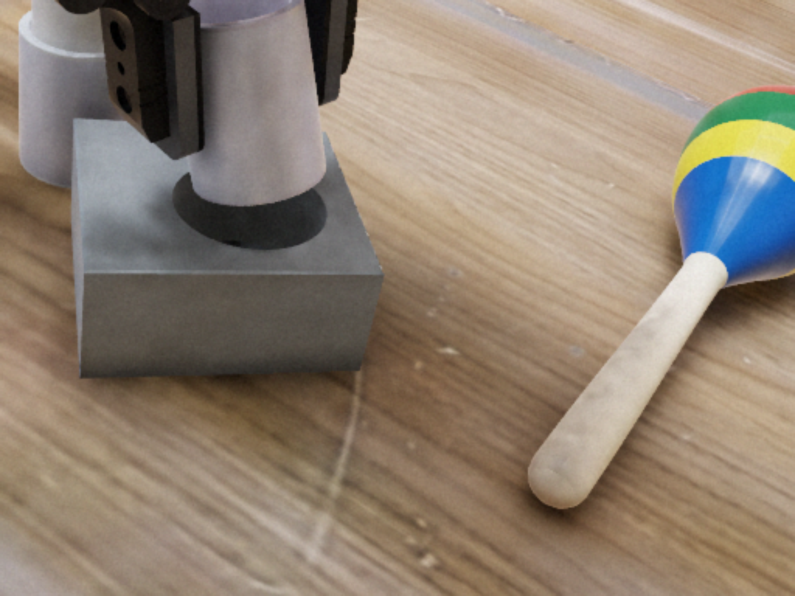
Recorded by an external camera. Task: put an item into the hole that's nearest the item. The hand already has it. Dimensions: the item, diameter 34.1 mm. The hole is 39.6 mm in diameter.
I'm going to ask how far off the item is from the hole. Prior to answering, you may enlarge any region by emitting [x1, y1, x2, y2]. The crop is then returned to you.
[0, 0, 430, 430]
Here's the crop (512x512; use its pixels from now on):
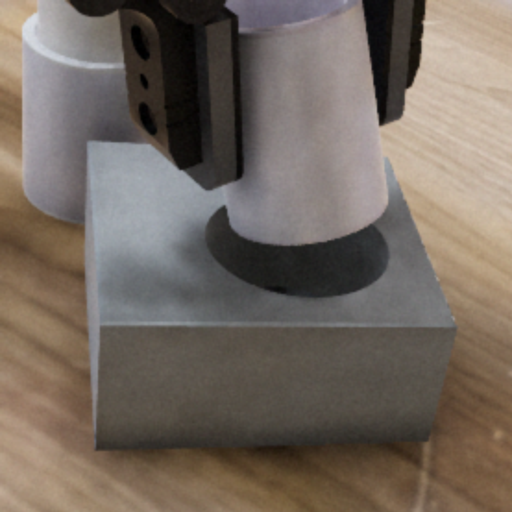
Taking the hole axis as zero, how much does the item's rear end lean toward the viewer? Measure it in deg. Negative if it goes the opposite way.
-7
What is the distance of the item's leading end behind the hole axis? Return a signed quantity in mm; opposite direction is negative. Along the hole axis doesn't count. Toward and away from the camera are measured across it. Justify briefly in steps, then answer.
Leading end at [309, 210], hole at [298, 242]
Gap along the axis ≈ 7.2 mm
Pushed straight in, it lands at [305, 238]
Its miss has a component of 4.7 px away from the viewer
Scale that way ≈ 2.54 px/mm
Offset = 4.7 / 2.54 = 1.9 mm
So: 1.9
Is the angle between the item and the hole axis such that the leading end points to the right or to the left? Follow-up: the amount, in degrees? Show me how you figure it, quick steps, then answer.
Leading end at [309, 210]
30 mm back along its center line: [286, 74]
If it were straight, that would be at [329, 82]
The difference has a component of 44.2 px to the left
At about 5.08 px/mm, that's 44.2 / 5.08 = 8.7 mm
Its rear end leans asin(8.7 / 30) = 17° that way, so its leading end points to the right
So: Right, 17°
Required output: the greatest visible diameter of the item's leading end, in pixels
160 px
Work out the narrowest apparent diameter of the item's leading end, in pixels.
64 px
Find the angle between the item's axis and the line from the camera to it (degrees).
66°
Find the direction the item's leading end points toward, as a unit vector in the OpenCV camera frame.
[0.09, 0.85, 0.52]
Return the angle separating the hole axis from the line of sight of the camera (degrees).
57°
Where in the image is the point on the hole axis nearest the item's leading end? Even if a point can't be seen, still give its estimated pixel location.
[302, 213]
